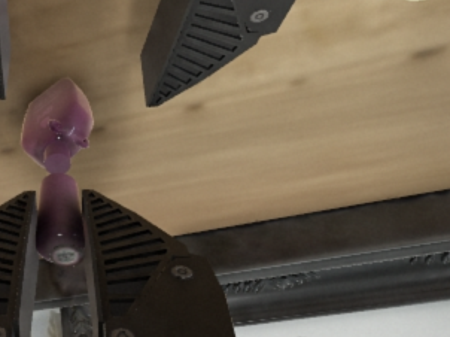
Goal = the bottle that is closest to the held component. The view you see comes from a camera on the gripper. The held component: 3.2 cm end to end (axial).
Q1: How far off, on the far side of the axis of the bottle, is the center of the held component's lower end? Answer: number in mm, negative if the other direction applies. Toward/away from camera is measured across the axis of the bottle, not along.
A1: 0

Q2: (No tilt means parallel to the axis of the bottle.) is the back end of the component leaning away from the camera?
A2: yes

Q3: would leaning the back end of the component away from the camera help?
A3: no
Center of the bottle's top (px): (57, 164)
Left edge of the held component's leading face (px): (39, 186)
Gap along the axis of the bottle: 15 mm
